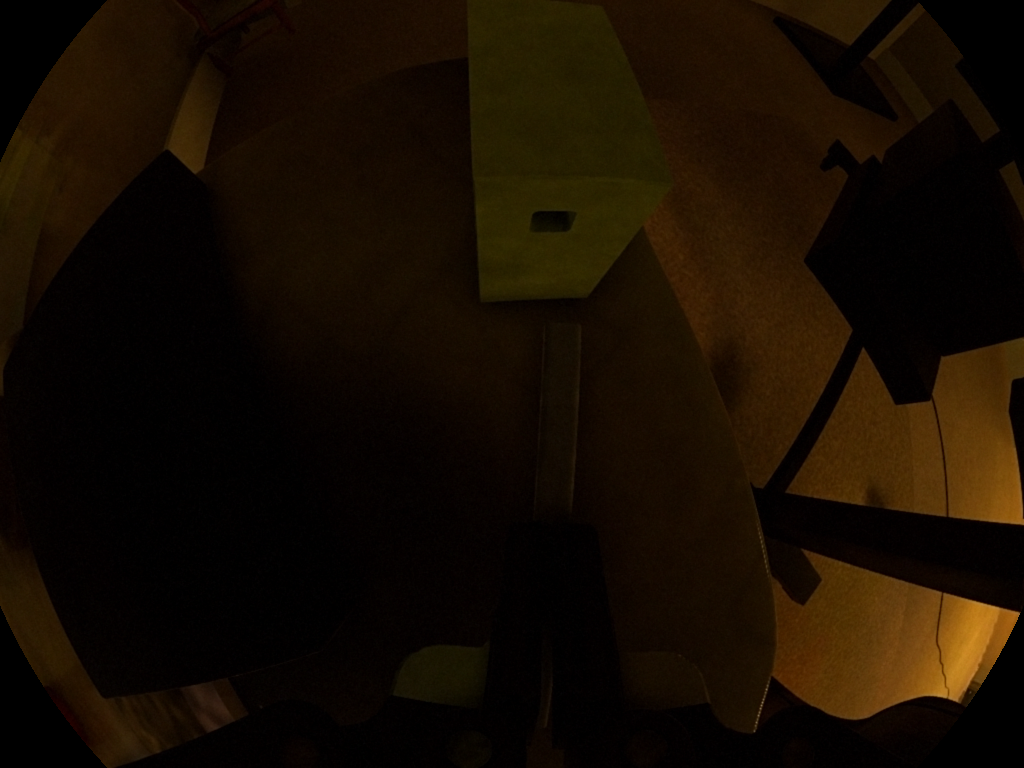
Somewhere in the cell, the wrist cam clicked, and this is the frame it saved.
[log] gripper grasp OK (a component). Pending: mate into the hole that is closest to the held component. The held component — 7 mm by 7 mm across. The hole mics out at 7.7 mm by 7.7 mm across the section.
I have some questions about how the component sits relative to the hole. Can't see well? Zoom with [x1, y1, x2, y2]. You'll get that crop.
[380, 90, 740, 450]
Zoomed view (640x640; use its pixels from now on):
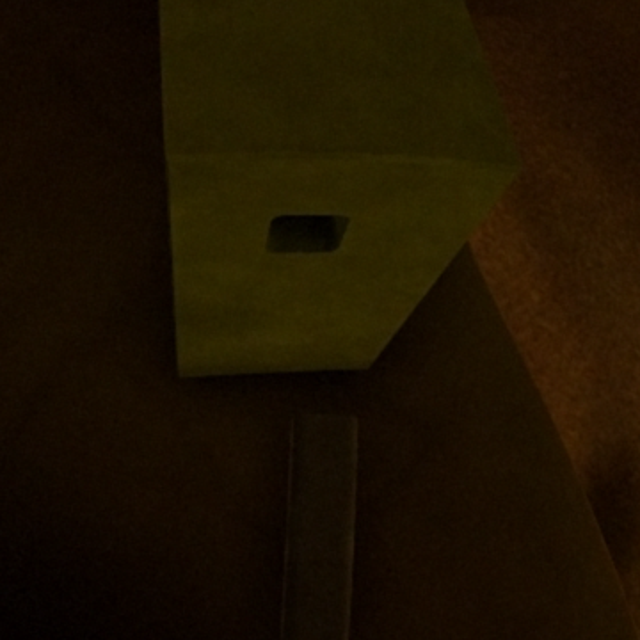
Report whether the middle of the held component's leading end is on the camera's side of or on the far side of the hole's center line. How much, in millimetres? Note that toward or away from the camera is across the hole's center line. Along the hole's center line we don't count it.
Far side, 14 mm
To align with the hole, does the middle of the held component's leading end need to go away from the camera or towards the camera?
Towards
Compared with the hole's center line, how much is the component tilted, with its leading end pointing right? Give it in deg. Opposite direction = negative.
7.7
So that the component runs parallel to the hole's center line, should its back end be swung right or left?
Right
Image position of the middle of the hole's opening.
(306, 234)
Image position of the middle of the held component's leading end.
(323, 421)
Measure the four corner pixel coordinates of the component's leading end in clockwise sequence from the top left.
(294, 412), (359, 416), (349, 430), (290, 426)
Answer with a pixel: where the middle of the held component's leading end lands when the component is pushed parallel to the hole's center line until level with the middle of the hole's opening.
(308, 292)
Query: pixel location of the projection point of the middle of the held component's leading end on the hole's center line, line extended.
(325, 385)
